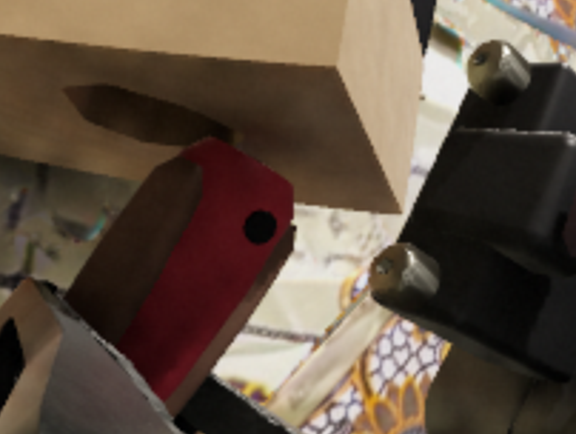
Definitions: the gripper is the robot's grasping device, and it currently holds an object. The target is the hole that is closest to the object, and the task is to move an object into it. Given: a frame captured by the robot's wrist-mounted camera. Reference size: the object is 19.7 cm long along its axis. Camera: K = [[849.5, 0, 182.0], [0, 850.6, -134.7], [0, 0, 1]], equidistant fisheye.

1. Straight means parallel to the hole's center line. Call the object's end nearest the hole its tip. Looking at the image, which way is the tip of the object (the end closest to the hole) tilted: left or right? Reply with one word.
right

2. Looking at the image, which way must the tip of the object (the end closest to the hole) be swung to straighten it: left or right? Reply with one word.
left

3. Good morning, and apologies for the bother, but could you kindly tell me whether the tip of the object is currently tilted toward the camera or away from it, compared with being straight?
Toward

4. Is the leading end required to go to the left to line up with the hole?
yes

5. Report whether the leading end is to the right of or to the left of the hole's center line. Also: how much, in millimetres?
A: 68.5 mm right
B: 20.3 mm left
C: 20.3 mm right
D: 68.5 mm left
C

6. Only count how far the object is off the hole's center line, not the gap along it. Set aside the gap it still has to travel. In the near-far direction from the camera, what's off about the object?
It's too near the camera.

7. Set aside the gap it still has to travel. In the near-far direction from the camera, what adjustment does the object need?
Move it farther from the camera.

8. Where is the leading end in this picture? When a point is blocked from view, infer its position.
(254, 157)

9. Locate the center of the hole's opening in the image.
(149, 120)

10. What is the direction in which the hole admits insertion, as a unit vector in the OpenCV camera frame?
[0.23, -0.81, 0.53]

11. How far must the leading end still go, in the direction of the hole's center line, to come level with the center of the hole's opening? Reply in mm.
3.8 mm

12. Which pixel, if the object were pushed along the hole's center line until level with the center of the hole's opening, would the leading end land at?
(258, 138)
